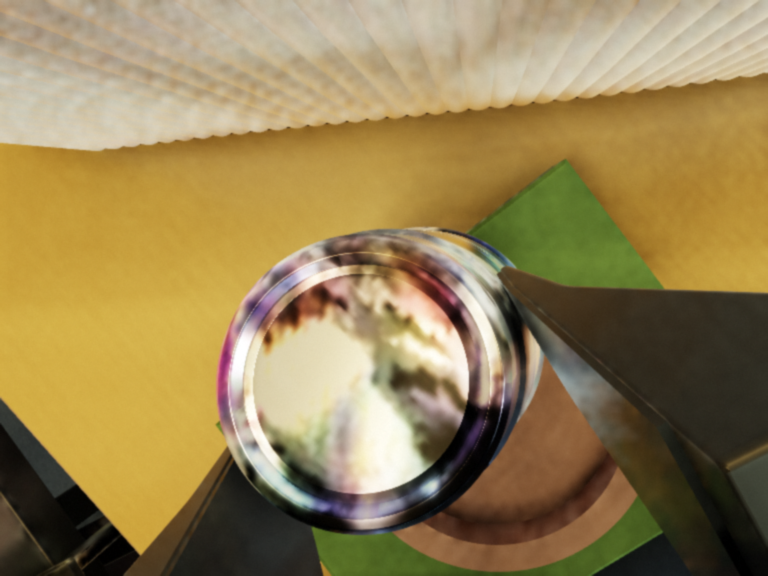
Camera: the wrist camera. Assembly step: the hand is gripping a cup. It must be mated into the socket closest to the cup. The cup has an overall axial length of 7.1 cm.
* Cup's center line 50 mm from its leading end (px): (378, 366)
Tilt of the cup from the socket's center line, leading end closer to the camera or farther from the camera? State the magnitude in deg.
Farther, 8 degrees
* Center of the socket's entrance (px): (494, 428)
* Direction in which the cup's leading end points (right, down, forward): [0.21, 0.02, 0.98]
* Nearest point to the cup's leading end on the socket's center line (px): (495, 439)
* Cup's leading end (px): (418, 347)
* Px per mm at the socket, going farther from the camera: 3.4
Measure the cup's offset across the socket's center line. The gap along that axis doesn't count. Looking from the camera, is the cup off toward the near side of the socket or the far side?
Near side
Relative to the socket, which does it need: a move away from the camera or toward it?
away
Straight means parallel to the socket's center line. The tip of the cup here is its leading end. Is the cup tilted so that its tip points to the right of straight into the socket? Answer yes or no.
yes
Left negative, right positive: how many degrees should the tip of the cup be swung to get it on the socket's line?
-4°
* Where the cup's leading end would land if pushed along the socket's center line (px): (421, 340)
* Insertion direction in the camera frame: [0.14, -0.12, 0.98]
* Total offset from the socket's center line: 32.2 mm
